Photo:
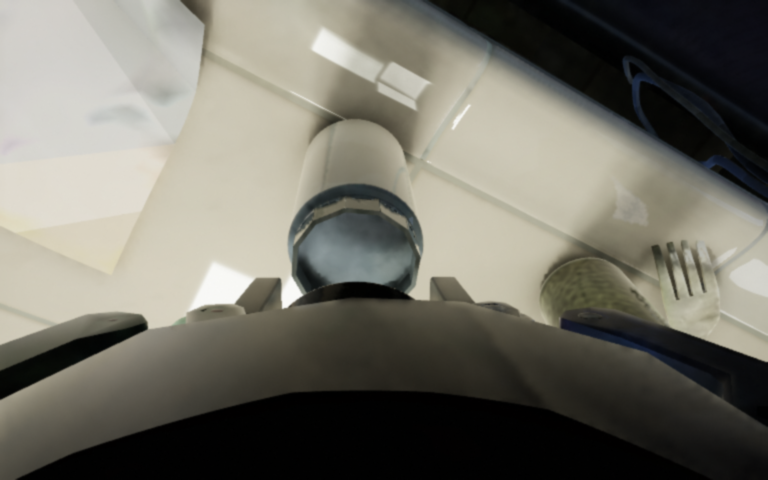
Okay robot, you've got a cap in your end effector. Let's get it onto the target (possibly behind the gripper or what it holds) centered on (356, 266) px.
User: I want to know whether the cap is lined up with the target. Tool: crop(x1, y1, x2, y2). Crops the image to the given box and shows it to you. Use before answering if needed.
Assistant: crop(140, 100, 520, 480)
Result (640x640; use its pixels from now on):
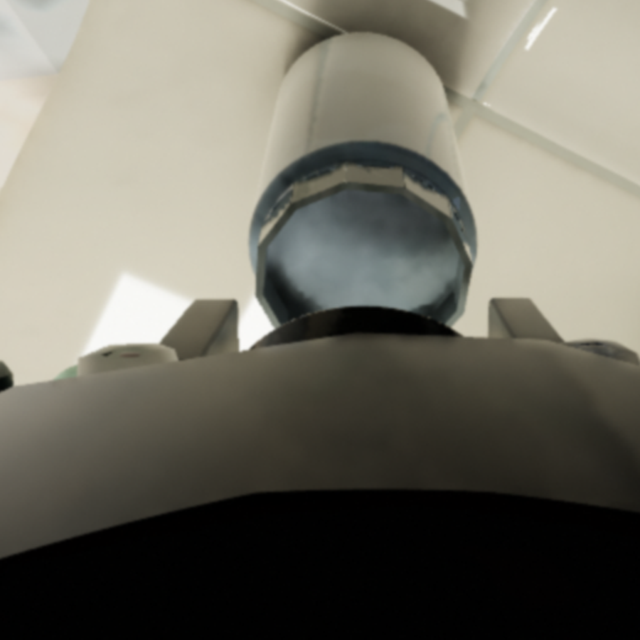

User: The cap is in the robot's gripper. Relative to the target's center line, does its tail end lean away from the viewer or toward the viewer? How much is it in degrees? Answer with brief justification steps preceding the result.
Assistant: If it were straight, the cap would be seen about 39° from end-on
It's seen about 40° from end-on
Its tail end leans 40 - 39 = 1° away from the viewer, so its leading end points toward the viewer
Answer: away, 1°

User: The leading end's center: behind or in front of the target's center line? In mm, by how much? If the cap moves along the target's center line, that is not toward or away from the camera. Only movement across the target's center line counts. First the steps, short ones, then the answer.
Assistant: Leading end at [364, 428], target at [363, 280]
Gap along the axis ≈ 31.4 mm
Pushed straight on, it lands at [363, 315]
Its miss has a component of 34.3 px away from the viewer
Scale that way ≈ 4.83 px/mm
Offset = 34.3 / 4.83 = 7.1 mm
Answer: behind, 7.1 mm
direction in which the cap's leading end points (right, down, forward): [-0.04, -0.48, 0.88]
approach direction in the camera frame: [-0.05, -0.47, 0.88]
